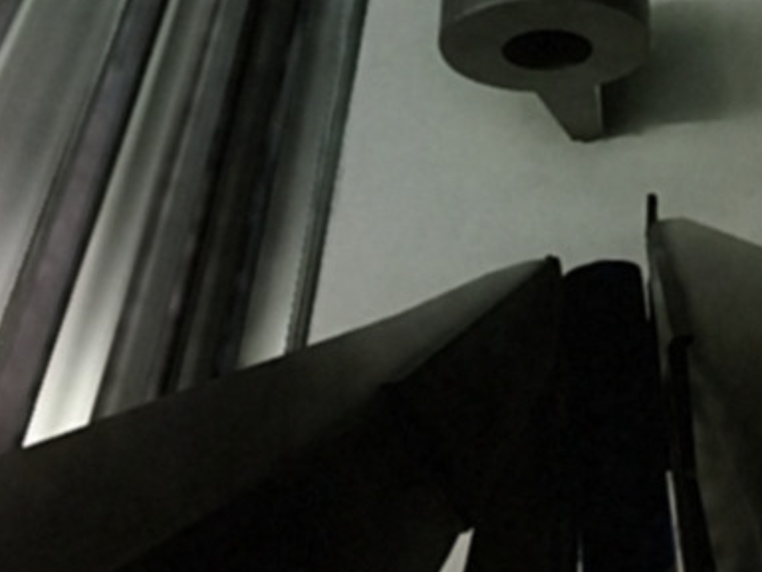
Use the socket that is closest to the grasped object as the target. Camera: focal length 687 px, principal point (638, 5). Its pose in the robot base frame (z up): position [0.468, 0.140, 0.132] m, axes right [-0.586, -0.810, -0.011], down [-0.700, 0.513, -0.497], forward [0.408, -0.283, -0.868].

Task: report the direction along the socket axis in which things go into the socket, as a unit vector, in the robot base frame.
[0.85, -0.52, 0.00]

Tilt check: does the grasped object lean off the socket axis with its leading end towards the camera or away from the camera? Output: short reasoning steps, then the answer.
If it were straight, the grasped object would be seen about 80° from end-on
It's seen about 74° from end-on
Its rear end leans 80 - 74 = 6° towards the camera, so its leading end points away from the camera
Final answer: away

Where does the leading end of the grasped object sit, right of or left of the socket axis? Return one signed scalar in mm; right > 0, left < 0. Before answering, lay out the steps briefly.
Leading end at (601, 262), socket at (547, 51)
Gap along the axis ≈ 29.0 mm
Pushed straight in, it lands at (591, 61)
Its miss has a component of 43.0 px right
Scale that way ≈ 6.76 px/mm
Offset = 43.0 / 6.76 = 6.4 mm
Final answer: 6.4

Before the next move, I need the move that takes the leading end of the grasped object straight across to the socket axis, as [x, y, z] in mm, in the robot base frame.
[3.1, 5.1, 4.7]

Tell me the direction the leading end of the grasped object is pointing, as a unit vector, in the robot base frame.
[0.88, -0.47, -0.11]

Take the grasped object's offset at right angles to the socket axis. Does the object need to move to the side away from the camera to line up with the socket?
No

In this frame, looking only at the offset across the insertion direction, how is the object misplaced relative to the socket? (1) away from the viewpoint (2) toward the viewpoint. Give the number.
1

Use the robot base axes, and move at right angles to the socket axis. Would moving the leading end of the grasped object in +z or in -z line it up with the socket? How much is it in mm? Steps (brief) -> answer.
Move right ≈ -6.4 mm, along [-0.52, -0.85, -0.08]
Move away from the camera ≈ -4.1 mm, along [0.04, 0.07, -1.00]
z: -6.4 × -0.08 + -4.1 × -1.0 = 4.6 mm
Final answer: 4.6 mm +z

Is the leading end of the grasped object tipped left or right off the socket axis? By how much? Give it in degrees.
2° left

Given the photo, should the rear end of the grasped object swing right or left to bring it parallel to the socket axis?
left
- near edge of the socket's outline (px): (545, 30)
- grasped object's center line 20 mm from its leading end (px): (618, 442)
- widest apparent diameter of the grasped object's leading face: 78 px
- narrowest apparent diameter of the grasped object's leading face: 22 px
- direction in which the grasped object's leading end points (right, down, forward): [-0.13, -0.80, 0.58]
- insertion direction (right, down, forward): [-0.08, -0.86, 0.50]
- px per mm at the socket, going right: 6.9
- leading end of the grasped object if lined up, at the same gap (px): (551, 260)
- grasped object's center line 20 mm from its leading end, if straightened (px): (610, 443)
